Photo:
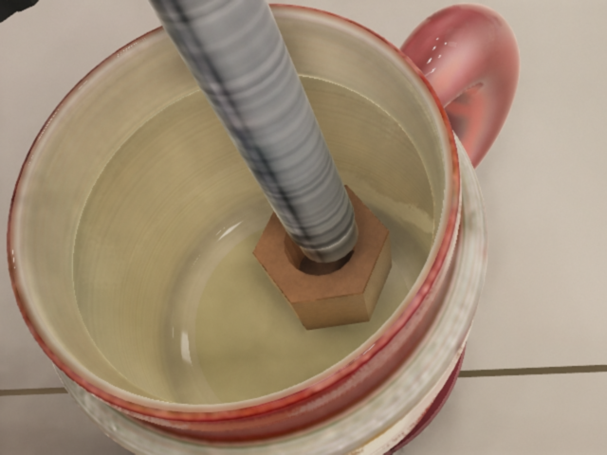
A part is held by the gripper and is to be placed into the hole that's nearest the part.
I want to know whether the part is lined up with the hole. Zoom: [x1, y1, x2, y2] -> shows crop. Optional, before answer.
[130, 70, 400, 340]
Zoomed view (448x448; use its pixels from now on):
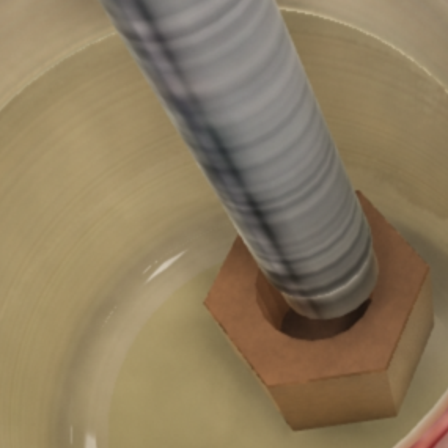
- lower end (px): [333, 282]
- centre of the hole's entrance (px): [314, 283]
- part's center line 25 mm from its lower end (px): [283, 185]
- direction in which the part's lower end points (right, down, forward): [0.31, 0.56, 0.77]
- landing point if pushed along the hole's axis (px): [334, 287]
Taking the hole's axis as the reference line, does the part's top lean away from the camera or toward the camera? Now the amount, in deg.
12 deg away
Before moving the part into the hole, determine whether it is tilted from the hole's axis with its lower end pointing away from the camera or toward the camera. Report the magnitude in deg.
12 deg toward
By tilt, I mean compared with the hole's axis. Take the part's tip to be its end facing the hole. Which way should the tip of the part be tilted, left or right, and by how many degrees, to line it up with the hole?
Left, 6 degrees
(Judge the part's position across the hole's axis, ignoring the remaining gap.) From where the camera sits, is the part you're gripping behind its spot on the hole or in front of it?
In front
